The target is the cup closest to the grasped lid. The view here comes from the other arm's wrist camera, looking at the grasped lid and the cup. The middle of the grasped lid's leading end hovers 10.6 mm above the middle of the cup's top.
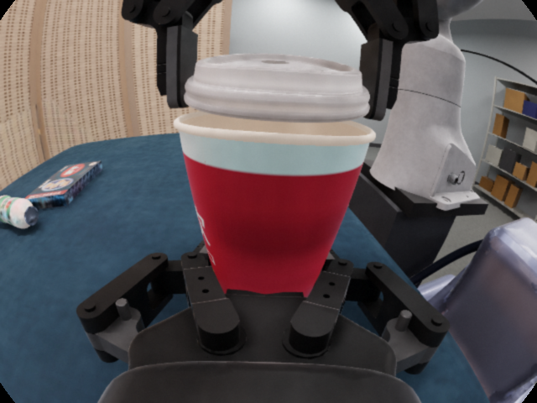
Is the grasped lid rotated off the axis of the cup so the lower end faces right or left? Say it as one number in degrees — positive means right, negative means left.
0
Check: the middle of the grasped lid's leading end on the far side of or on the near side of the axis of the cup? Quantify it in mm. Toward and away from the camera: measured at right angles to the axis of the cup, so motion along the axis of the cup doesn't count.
Can't tell exactly from this view: probably between 4.0 mm to the far side and 20.0 mm to the far side. I'd look again from closer, or from another side.
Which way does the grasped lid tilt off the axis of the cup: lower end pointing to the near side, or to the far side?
Far side
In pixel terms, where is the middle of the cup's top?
(275, 115)
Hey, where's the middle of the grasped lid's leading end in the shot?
(277, 90)
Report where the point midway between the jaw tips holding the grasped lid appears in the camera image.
(276, 115)
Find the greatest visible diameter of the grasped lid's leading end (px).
186 px
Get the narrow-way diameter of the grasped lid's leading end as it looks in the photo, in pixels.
46 px
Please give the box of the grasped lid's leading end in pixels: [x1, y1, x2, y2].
[183, 75, 369, 122]
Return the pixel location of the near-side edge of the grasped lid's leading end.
(275, 121)
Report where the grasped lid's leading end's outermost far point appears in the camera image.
(278, 76)
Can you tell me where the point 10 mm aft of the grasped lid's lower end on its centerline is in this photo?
(278, 69)
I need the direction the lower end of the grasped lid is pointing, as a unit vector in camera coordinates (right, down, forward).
[-0.04, 0.75, 0.66]
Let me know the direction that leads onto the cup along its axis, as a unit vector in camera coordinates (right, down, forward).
[-0.05, 0.88, 0.47]
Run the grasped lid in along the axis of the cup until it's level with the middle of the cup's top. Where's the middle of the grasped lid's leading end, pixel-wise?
(276, 112)
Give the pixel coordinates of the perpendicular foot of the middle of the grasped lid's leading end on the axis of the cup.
(276, 89)
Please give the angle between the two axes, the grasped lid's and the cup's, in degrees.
13°
